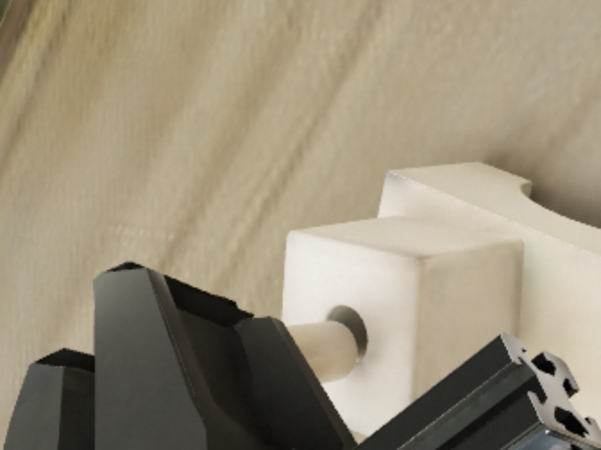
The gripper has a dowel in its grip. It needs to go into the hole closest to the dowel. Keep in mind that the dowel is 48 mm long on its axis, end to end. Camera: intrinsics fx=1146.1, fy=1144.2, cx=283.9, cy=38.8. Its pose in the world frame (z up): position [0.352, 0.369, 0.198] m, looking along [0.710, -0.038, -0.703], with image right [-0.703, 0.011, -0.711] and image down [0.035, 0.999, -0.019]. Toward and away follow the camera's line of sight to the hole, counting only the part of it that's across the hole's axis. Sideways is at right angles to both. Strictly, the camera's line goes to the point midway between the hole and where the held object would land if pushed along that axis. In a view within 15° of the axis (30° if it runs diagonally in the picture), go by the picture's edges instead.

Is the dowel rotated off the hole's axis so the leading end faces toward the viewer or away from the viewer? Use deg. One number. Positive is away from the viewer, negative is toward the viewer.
13.5
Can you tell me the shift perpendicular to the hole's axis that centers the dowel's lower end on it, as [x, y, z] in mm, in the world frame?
[0.6, -1.7, 0.0]
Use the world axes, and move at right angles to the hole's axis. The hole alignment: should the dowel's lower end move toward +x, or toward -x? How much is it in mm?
+x, 1 mm
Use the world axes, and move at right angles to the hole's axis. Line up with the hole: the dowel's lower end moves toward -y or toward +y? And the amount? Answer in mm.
-y, 2 mm
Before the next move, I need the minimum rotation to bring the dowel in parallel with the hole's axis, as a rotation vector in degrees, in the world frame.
[-7, 12, 0]
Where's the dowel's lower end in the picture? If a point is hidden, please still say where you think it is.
(333, 350)
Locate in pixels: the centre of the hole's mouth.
(344, 335)
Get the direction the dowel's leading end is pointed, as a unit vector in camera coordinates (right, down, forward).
[0.55, 0.14, 0.83]
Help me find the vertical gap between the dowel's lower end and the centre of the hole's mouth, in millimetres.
3 mm
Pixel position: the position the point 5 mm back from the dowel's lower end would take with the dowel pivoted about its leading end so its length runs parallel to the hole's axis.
(311, 355)
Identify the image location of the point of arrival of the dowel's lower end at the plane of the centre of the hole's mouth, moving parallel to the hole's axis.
(347, 346)
